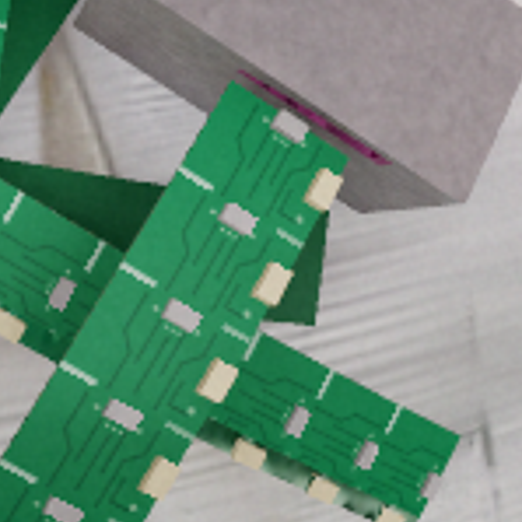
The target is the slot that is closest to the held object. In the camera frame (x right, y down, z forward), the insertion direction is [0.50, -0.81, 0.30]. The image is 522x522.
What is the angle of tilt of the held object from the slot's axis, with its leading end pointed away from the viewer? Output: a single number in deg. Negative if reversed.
3
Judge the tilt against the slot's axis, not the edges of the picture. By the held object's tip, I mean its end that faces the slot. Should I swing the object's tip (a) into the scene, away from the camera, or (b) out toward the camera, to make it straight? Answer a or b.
b
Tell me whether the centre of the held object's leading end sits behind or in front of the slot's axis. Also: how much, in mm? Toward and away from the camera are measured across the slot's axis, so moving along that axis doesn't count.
Can't tell exactly from this view: probably between 4 mm in front and 7 mm behind. A closer look or another angle would help.
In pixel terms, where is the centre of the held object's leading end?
[292, 118]
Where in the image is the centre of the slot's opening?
[315, 117]
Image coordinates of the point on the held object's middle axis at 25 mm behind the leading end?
[235, 220]
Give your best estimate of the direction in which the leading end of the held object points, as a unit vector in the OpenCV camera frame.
[0.49, -0.80, 0.35]
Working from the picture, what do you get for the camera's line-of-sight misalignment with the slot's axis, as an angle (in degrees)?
72
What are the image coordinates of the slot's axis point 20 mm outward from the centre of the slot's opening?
[270, 198]
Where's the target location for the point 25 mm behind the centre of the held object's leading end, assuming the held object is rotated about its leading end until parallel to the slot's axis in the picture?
[234, 221]
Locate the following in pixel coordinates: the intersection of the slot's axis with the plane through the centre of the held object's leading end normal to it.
[309, 128]
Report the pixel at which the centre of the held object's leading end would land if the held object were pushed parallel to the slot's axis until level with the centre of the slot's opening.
[298, 107]
